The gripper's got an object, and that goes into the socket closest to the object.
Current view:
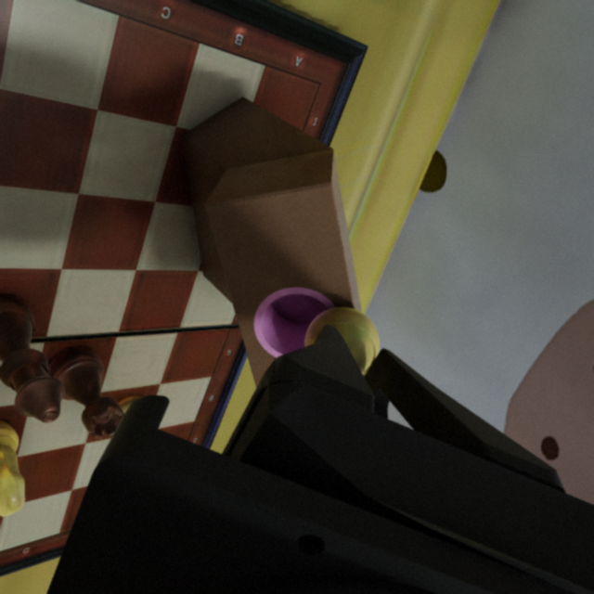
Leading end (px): (342, 337)
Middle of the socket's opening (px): (297, 326)
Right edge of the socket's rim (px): (334, 329)
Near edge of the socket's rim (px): (299, 293)
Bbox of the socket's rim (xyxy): [261, 294, 334, 357]
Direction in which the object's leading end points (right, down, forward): [0.09, -0.44, 0.89]
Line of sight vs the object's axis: 30 degrees
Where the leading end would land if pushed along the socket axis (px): (342, 332)

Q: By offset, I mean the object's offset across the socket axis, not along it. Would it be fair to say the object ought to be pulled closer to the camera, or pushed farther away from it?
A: pulled

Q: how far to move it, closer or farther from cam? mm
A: closer, 1 mm
